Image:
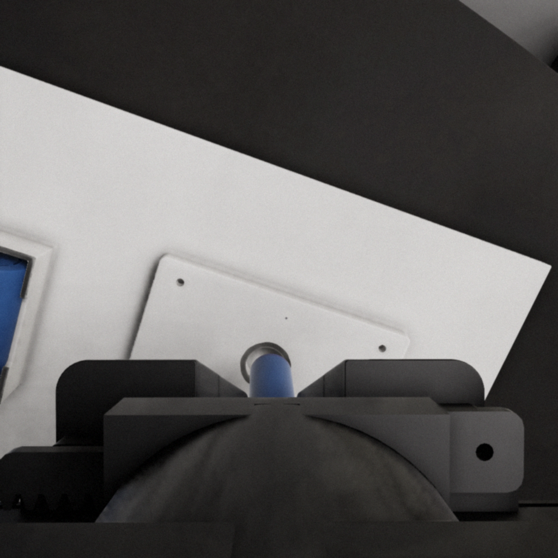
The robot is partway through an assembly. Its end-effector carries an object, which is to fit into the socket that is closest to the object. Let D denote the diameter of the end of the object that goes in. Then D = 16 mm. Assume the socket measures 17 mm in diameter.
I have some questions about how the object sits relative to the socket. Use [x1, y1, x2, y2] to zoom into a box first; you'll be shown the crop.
[190, 280, 340, 430]
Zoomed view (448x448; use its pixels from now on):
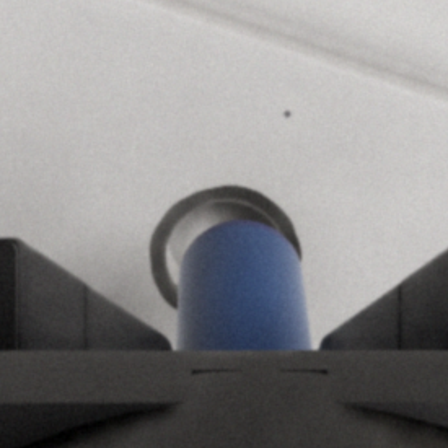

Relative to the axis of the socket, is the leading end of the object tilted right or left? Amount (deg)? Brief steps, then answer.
Leading end at x=240, y=275
20 mm back along its center line: x=242, y=346
If it were straight, that would be at x=242, y=349
The difference has a component of 0.2 px left
At about 8.52 px/mm, that's 0.2 / 8.52 = 0.0 mm
Its back end leans asin(0.0 / 20) = 0° that way
Answer: 0°

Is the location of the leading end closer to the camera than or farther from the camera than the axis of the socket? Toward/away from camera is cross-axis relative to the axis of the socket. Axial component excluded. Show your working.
Leading end at x=240, y=275, socket at x=225, y=256
Gap along the axis ≈ 22.1 mm
Pushed straight in, it lands at x=238, y=208
Its miss has a component of 47.4 px closer to the camera
Scale that way ≈ 6.44 px/mm
Offset = 47.4 / 6.44 = 7.4 mm
Answer: Closer

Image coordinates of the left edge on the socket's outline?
x=165, y=258

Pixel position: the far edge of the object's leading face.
x=241, y=332

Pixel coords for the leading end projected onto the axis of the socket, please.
x=225, y=328
